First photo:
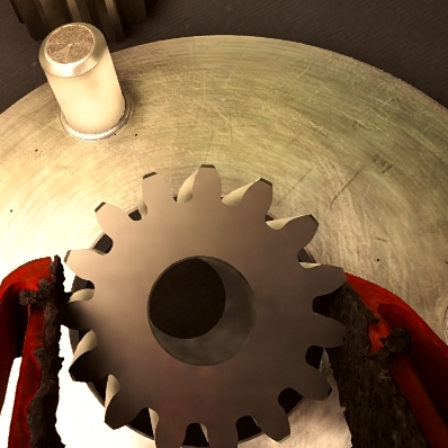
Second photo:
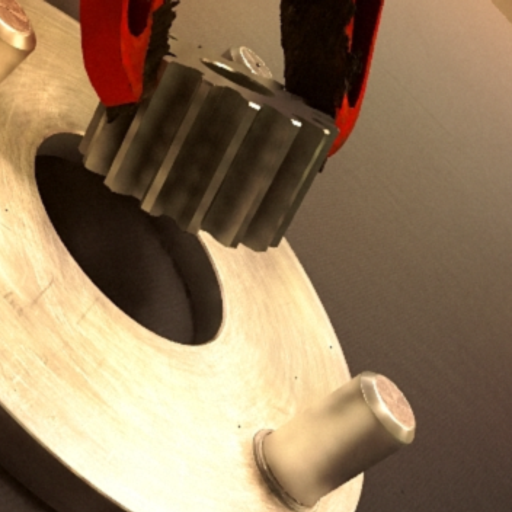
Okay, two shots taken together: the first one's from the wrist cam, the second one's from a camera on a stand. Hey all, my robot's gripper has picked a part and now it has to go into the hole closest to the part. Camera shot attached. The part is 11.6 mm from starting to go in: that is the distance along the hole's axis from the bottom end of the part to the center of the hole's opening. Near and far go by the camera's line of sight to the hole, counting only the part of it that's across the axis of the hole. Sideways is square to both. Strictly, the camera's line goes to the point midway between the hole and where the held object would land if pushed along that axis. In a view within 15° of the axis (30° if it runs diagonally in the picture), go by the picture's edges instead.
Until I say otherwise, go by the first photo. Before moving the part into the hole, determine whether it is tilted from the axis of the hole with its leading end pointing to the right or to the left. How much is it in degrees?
left, 5 deg
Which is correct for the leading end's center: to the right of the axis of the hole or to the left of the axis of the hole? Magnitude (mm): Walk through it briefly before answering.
Leading end at [184, 296], hole at [193, 308]
Gap along the axis ≈ 11.6 mm
Pushed straight in, it lands at [189, 313]
Its miss has a component of 5.4 px to the left
Scale that way ≈ 5.06 px/mm
Offset = 5.4 / 5.06 = 1.1 mm
Answer: left, 1.1 mm
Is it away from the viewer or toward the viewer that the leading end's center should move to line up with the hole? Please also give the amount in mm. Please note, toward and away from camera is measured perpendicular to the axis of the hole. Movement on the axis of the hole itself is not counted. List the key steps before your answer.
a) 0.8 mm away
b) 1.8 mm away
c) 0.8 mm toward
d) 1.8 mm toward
The first photo: leading end at [184, 296], hole at [193, 308]
The second photo: leading end at [178, 196], hole at [135, 233]
Let g be the gap along the axis, d the offset away from the first photo's camera, and s the offset to the right in the first photo
s ≈ -1.1 mm
In the first photo it looks 2.5 mm out along the axis: 0.28 g + 0.96 d + 0.01 s = 2.5
In the second photo it looks 11.0 mm out along the axis: 0.9 g - 0.2 d - 0.39 s = 11.0
Solving: g = 11.6 mm, d = -0.8 mm
Answer: a
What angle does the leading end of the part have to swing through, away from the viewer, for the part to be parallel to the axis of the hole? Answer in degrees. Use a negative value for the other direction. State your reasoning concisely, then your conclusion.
Leading end at [184, 296]
20 mm back along its center line: [197, 307]
If it were straight, that would be at [172, 258]
The difference has a component of 49.5 px toward the viewer
At about 6.28 px/mm, that's 49.5 / 6.28 = 7.9 mm
Its tail end leans asin(7.9 / 20) = 23° that way, so its leading end points away from the viewer
Answer: -23
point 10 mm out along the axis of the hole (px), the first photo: [189, 293]
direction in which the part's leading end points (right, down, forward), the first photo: [0.05, 0.11, 0.99]
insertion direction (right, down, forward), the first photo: [0.22, 0.45, 0.86]
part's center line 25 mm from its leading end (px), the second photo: [237, 78]
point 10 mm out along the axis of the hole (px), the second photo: [171, 203]
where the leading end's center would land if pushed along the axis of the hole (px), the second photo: [136, 231]
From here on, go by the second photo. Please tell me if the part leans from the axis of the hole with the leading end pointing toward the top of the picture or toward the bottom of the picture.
down
